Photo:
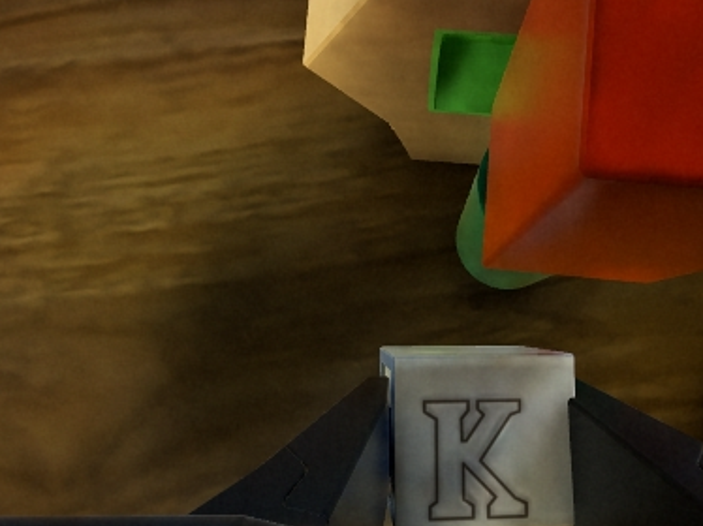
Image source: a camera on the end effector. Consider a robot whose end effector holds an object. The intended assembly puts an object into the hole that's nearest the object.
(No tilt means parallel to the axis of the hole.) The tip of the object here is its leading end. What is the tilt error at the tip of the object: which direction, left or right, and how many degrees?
Left, 5°

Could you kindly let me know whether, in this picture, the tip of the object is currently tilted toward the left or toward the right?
The tip is tilted toward the left.

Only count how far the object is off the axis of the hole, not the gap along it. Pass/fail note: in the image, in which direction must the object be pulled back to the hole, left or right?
Right

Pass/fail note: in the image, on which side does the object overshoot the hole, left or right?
Left

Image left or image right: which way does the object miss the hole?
Image left

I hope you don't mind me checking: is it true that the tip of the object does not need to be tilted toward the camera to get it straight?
Yes
